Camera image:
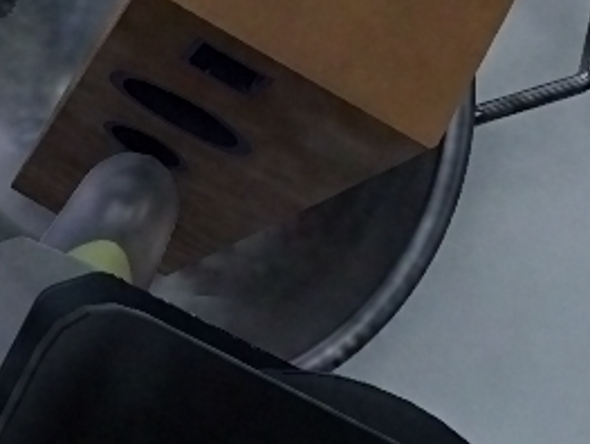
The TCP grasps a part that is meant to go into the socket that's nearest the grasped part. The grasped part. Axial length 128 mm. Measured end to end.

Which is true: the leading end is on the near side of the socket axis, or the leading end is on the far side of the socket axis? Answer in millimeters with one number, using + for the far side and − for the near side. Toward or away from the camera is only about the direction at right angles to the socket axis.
2.1
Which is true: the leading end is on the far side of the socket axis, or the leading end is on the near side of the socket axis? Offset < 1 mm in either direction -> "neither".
Far side
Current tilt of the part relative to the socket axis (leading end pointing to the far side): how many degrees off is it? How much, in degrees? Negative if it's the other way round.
-22
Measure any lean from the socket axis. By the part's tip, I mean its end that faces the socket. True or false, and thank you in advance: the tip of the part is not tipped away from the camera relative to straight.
True
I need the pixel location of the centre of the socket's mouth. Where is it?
(180, 112)
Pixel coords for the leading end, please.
(154, 157)
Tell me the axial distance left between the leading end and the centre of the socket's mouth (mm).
4.9
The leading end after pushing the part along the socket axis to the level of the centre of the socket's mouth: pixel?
(176, 117)
